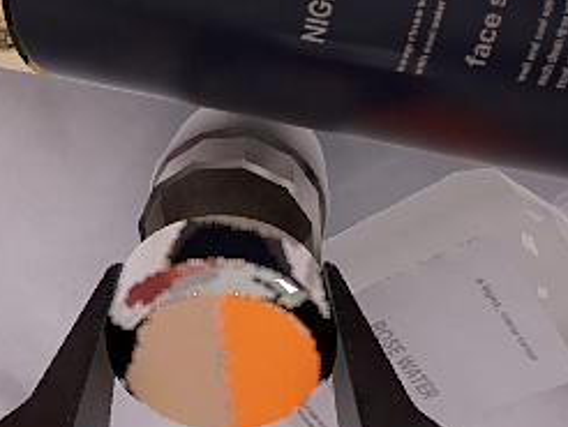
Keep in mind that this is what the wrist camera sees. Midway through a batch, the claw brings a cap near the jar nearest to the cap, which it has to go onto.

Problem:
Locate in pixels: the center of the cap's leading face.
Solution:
[221, 302]
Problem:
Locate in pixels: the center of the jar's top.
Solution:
[227, 244]
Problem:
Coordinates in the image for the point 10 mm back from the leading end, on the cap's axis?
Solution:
[220, 344]
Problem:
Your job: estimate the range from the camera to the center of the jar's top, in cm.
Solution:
9.3 cm
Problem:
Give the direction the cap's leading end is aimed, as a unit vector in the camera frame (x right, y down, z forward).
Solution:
[0.05, -0.47, 0.88]
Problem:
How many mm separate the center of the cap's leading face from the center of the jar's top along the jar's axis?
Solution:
5 mm
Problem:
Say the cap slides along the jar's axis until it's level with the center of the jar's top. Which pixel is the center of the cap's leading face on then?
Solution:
[224, 286]
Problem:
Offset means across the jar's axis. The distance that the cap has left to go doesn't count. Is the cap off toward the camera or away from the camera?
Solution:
away from the camera
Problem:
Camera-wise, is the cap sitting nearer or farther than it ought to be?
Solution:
farther
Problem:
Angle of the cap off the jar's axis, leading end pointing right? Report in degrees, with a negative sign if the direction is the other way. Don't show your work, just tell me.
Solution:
-7.5
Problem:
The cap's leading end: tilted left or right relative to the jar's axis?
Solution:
left
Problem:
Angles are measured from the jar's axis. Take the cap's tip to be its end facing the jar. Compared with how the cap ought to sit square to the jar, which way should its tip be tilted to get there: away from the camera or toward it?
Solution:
Away from the camera
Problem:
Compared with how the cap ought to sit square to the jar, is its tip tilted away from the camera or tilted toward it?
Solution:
Toward it
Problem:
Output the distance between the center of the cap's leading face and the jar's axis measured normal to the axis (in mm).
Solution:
10
